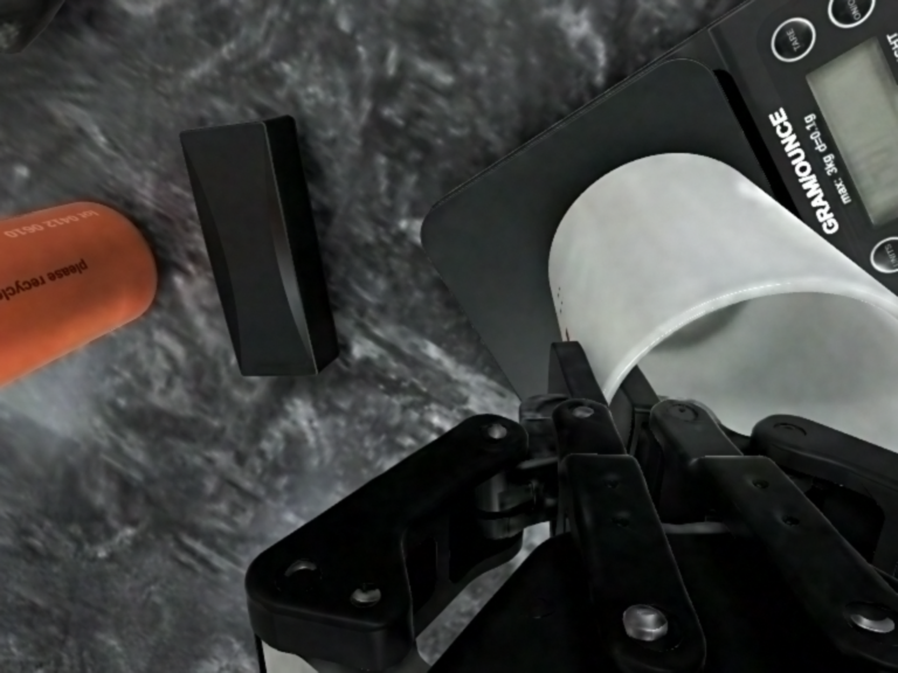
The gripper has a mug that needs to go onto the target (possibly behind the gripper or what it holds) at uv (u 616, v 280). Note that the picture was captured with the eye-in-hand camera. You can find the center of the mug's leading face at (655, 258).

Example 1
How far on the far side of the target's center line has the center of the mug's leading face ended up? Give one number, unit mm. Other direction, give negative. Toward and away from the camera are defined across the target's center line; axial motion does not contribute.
-9.7
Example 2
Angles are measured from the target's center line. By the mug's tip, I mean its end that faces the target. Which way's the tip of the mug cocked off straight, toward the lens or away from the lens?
Toward
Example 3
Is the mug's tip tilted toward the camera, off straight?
Yes.
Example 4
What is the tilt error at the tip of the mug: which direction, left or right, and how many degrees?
Left, 8°
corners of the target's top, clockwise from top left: (405, 225), (698, 36), (848, 341), (556, 460)
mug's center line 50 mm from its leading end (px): (698, 330)
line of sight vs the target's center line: 17 degrees
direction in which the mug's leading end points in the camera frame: [0.02, -0.54, 0.84]
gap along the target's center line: 14.6 mm
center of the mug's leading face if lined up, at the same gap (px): (617, 291)
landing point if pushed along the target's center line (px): (652, 249)
